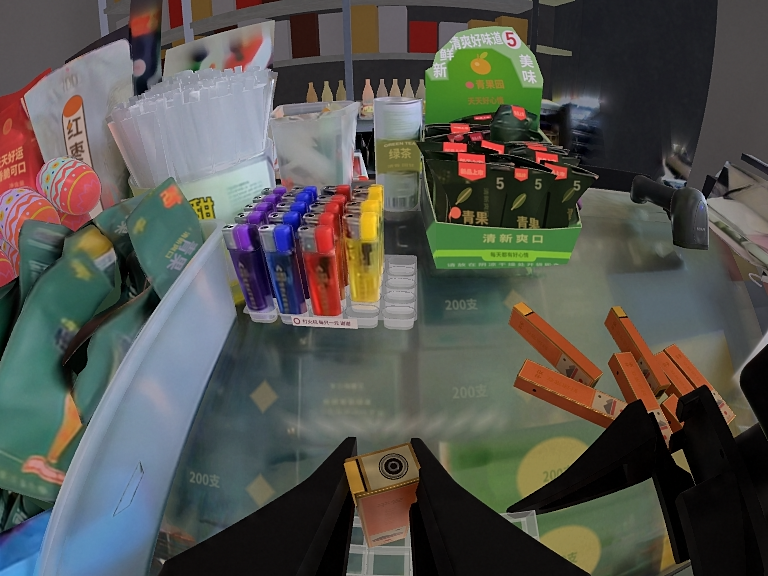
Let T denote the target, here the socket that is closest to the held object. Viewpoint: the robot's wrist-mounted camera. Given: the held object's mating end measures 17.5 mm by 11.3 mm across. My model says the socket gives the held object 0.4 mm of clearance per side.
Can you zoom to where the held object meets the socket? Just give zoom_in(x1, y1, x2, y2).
zoom_in(320, 470, 420, 570)
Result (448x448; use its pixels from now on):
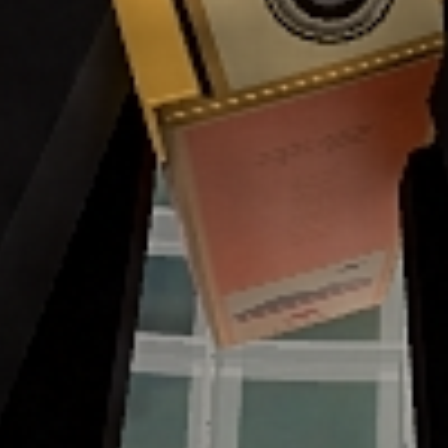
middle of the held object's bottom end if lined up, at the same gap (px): x=312, y=280
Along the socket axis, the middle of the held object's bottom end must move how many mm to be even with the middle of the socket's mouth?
Unclear when looking along the axis: roughly 0 to 8 mm. A look from the side would settle it.
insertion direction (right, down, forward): [0.02, 0.79, 0.61]
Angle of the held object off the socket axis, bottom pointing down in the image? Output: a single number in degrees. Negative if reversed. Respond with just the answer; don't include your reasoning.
-1
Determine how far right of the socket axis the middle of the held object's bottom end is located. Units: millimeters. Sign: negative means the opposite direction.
-2.6
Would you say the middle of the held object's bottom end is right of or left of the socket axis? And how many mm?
left, 2.6 mm
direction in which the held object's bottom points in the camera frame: [0.00, 0.78, 0.63]
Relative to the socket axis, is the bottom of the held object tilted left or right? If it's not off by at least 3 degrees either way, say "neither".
neither
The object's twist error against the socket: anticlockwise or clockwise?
The twist error is anticlockwise.
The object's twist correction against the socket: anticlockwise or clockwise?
The twist correction is clockwise.
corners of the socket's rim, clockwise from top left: x=222, y=221, x=403, y=222, x=405, y=341, x=217, y=339
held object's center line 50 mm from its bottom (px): x=286, y=147
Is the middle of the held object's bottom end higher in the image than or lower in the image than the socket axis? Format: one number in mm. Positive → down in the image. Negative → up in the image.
-0.3
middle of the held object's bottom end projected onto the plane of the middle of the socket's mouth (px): x=285, y=279
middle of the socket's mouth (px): x=312, y=281
